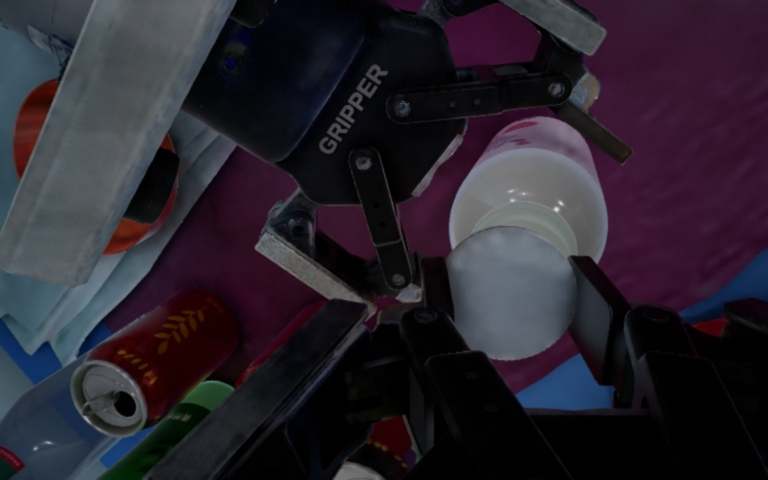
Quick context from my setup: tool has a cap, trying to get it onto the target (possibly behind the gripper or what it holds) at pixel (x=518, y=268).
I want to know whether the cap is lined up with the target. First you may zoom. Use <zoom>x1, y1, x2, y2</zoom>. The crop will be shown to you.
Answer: <zoom>390, 150, 630, 390</zoom>
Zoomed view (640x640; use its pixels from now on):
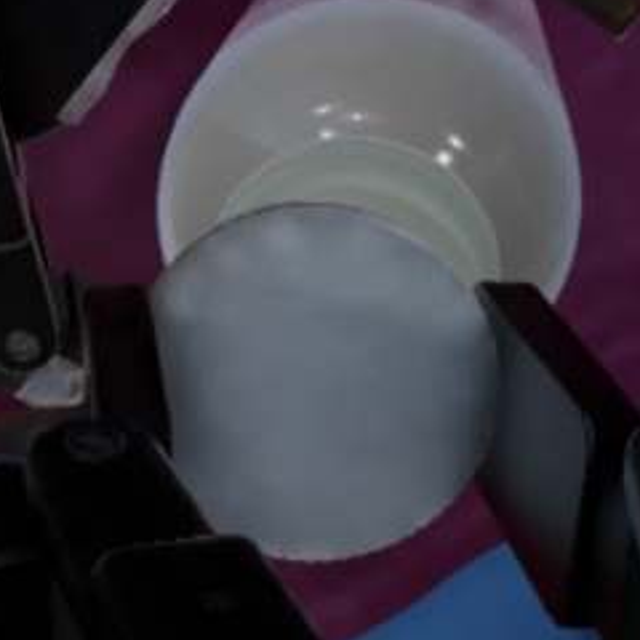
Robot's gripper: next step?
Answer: Swing the cap's tail end 11° left and 7° farther from the camera, pivoting on its leading end. Move the cap 3.9 mm right and 2.3 mm farther from the camera. Then push it straight on.
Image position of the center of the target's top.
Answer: [342, 317]
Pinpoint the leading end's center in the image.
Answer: [302, 366]
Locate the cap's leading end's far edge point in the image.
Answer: [282, 525]
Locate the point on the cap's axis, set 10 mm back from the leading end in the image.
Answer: [315, 393]
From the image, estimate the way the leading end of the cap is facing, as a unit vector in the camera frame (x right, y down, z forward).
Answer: [0.06, -0.21, 0.97]
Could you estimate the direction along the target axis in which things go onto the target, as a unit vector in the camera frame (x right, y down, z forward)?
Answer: [0.27, -0.31, 0.91]
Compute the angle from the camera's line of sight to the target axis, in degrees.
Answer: 21
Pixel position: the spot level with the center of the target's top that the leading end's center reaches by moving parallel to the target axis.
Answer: [314, 296]
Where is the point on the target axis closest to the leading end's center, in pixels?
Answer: [333, 390]
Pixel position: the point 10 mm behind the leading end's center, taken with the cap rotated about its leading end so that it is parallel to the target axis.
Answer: [295, 401]
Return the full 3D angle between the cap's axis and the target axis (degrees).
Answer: 13
